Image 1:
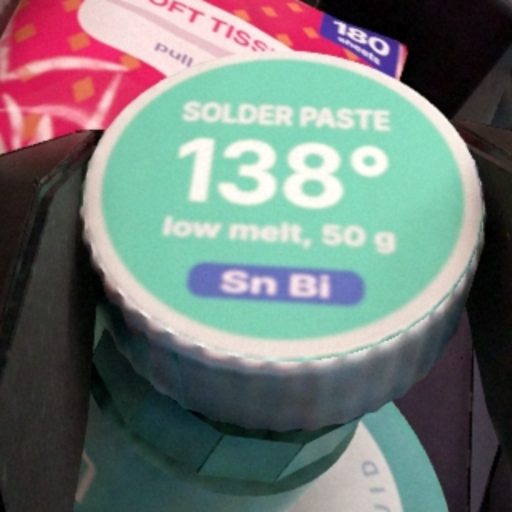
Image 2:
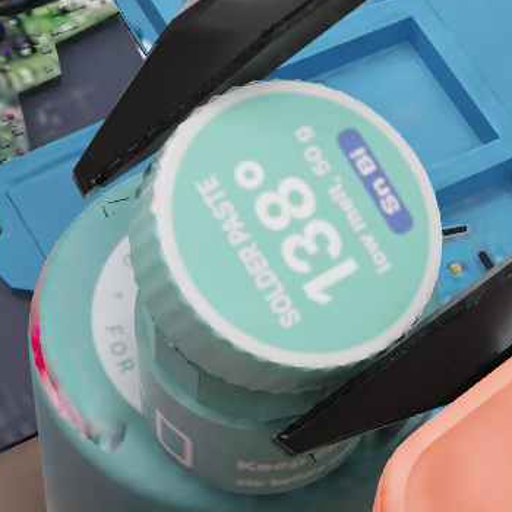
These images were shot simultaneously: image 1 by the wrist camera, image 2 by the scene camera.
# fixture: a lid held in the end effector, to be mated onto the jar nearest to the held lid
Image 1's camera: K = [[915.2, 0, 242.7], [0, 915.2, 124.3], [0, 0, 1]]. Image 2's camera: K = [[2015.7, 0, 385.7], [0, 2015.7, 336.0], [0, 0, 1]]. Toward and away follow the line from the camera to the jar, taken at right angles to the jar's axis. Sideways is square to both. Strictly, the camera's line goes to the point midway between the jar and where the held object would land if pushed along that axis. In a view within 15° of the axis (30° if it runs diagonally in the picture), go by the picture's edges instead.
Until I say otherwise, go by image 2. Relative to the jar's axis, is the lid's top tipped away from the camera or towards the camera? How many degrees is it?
towards, 13 deg
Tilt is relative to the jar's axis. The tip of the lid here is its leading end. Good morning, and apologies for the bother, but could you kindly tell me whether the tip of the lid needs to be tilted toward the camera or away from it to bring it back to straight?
Toward
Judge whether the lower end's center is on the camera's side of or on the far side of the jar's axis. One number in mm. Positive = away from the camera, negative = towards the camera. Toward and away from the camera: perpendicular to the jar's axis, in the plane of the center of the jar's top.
-0.2
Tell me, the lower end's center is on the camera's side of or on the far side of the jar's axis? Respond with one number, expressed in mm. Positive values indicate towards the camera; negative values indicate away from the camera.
+0.2
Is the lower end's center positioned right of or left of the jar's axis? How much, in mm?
right, 0.3 mm
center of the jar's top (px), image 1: [254, 304]
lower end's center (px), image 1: [279, 257]
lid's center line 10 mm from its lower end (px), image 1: [281, 196]
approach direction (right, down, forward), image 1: [-0.34, 0.69, 0.64]
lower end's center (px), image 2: [271, 249]
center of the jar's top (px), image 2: [266, 282]
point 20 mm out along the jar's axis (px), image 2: [273, 198]
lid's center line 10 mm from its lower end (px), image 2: [297, 226]
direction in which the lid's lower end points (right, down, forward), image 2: [-0.37, 0.25, 0.89]
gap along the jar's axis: 8.5 mm
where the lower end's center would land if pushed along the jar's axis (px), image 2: [268, 284]
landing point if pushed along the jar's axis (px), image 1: [250, 303]
